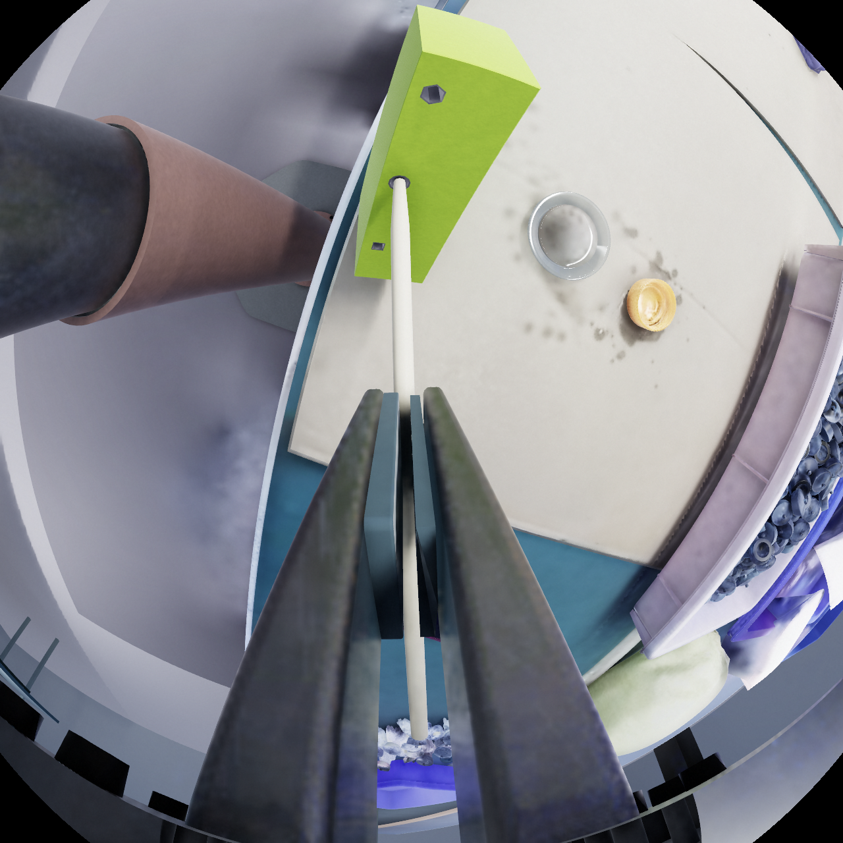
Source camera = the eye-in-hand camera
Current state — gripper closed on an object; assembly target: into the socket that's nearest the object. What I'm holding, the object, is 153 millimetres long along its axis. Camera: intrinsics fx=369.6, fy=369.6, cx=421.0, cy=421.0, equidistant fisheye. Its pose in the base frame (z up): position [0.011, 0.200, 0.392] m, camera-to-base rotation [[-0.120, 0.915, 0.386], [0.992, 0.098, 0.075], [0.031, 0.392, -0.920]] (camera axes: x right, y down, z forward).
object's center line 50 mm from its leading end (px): [402, 340]
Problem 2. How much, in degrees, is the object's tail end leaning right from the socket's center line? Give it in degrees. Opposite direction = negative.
1
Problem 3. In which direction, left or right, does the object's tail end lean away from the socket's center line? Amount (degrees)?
right, 1°
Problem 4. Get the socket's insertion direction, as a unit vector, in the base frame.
[-0.82, -0.11, -0.57]
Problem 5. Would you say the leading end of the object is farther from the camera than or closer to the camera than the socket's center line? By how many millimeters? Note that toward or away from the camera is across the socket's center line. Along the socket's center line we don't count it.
closer, 4.1 mm
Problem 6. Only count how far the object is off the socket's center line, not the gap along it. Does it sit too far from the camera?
No.
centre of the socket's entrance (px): [399, 183]
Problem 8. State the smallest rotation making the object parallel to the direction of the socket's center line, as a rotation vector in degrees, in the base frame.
[1, -5, 0]
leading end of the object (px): [399, 180]
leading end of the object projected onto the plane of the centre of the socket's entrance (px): [399, 173]
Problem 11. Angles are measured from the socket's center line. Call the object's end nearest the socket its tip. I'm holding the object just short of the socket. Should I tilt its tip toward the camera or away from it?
Away from the camera.
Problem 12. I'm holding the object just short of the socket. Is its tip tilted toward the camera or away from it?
Toward the camera.
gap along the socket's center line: 3.5 mm
